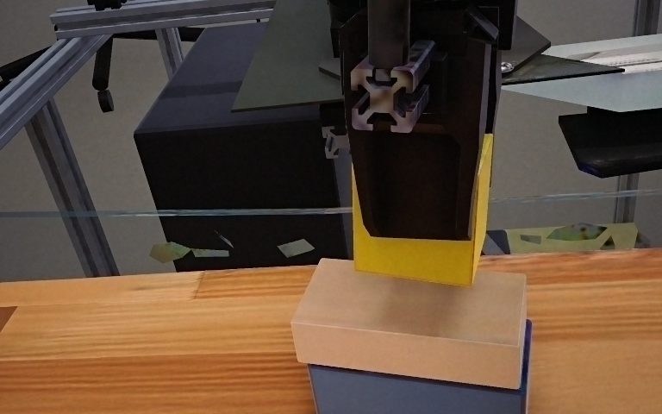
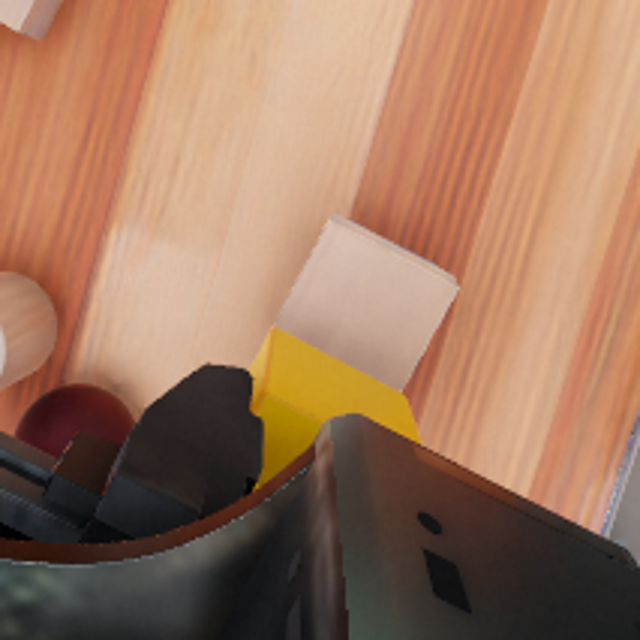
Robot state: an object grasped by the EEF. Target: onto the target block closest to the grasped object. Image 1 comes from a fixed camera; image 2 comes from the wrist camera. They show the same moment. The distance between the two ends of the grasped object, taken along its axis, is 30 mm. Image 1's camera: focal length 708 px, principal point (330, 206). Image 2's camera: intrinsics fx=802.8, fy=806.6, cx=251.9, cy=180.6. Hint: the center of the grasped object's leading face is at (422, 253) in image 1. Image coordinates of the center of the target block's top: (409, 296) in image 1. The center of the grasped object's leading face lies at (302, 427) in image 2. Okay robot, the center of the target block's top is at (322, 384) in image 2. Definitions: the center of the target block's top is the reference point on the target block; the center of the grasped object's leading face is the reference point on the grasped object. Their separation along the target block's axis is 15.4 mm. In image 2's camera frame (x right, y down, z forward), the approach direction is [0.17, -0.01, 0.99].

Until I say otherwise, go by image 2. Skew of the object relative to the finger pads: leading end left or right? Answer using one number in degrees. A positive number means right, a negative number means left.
0

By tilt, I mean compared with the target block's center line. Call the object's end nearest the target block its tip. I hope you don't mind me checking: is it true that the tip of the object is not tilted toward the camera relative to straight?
No

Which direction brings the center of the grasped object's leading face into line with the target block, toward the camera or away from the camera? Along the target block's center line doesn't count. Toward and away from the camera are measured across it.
Toward

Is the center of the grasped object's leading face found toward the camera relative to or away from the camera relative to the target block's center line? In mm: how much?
Away, 4 mm

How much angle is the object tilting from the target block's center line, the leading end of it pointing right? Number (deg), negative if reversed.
-8

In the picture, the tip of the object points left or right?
left

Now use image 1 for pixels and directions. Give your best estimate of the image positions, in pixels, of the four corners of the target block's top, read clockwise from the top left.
(320, 256), (527, 272), (519, 346), (288, 322)

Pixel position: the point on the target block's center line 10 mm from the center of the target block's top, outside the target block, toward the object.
(406, 268)

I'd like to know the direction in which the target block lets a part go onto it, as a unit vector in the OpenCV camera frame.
[0.13, 0.83, 0.54]

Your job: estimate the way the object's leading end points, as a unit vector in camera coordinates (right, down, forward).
[0.03, 0.90, 0.43]

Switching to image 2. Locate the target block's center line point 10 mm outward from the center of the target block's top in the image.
(318, 398)

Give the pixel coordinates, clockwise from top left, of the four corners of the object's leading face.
(272, 324), (408, 395), (331, 527), (199, 458)

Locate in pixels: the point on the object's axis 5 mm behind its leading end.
(302, 440)

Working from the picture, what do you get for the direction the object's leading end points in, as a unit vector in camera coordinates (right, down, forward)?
[0.06, -0.14, 0.99]

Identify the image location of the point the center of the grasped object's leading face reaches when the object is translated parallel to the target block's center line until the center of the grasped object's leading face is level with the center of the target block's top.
(310, 403)

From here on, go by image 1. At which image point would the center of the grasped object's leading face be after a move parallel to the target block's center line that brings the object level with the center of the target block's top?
(425, 299)
